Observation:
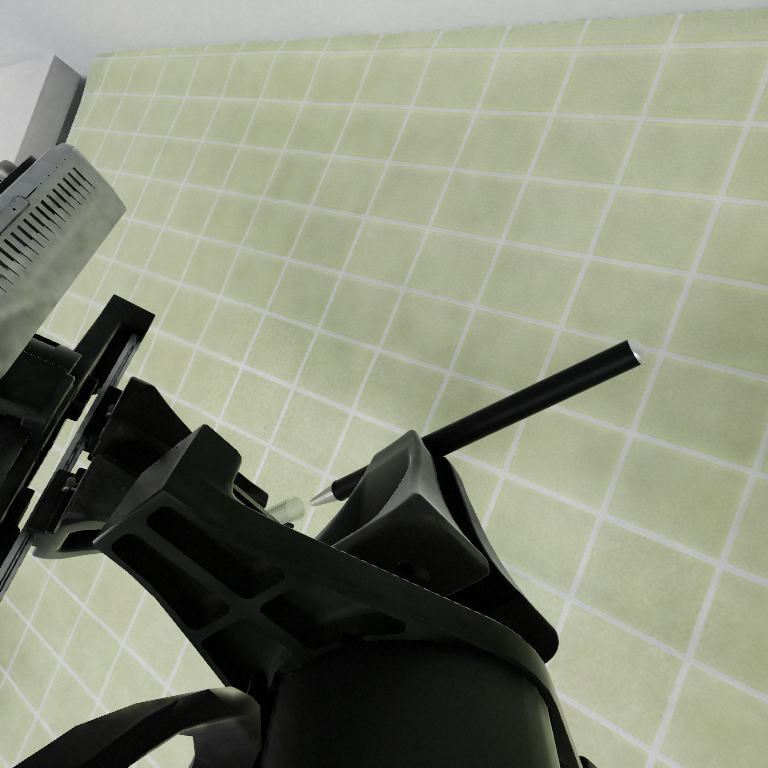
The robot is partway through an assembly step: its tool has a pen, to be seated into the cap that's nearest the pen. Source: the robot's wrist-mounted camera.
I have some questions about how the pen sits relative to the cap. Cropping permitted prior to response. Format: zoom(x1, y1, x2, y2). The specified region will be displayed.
zoom(270, 450, 390, 570)
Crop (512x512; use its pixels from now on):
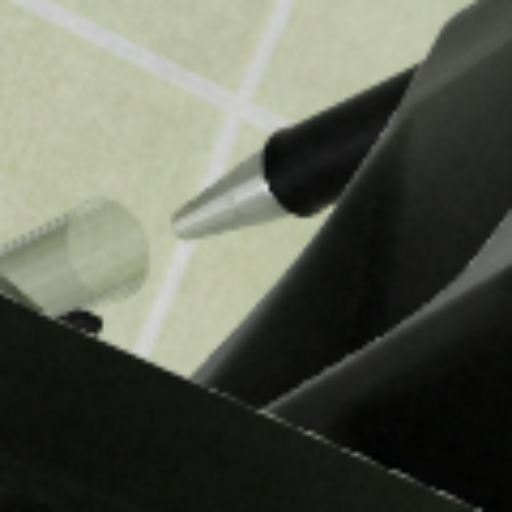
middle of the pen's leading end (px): (182, 226)
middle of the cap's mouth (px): (108, 249)
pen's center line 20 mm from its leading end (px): (329, 157)
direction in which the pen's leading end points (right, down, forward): [-0.74, 0.43, 0.52]
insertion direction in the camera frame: [-0.69, 0.41, 0.59]
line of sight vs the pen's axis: 46 deg
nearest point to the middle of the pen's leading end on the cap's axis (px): (117, 244)
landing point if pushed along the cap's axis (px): (172, 230)
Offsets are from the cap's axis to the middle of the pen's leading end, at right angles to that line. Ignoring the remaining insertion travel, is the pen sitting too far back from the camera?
Yes.
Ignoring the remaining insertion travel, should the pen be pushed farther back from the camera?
No.
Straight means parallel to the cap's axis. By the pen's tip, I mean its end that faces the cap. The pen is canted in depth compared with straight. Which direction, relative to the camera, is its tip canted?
Toward the camera
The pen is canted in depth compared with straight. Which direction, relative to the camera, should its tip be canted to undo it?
Away from the camera
